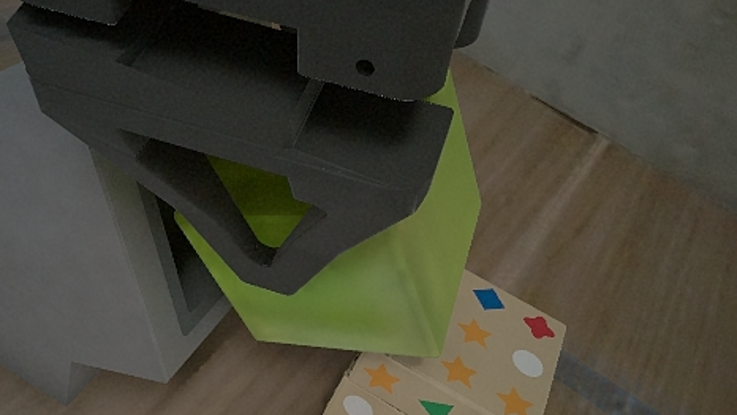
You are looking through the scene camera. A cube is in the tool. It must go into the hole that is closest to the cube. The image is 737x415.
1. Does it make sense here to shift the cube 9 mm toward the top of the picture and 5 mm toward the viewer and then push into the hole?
Not yet. Tilt the cube's rear end 5° toward the bottom of the picture, pivoting on its leading end. Twist it 18° clockwise, as seen from its rear end. Then make that move, and push it straight in.
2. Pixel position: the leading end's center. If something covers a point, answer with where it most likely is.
(254, 208)
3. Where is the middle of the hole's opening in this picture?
(223, 174)
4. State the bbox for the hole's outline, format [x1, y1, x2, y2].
[133, 41, 285, 315]
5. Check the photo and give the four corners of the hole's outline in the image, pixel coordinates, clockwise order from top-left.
(133, 121), (254, 41), (285, 211), (189, 315)
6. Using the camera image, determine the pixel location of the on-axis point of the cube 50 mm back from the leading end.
(418, 209)
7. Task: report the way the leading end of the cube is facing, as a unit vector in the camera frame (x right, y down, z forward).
[-0.89, -0.05, 0.46]
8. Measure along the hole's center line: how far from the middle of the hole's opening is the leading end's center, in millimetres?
8 mm
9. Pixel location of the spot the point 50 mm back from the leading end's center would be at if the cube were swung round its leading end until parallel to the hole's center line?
(419, 225)
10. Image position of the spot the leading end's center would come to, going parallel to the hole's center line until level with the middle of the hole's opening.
(230, 206)
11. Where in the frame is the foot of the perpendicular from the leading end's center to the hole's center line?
(247, 176)
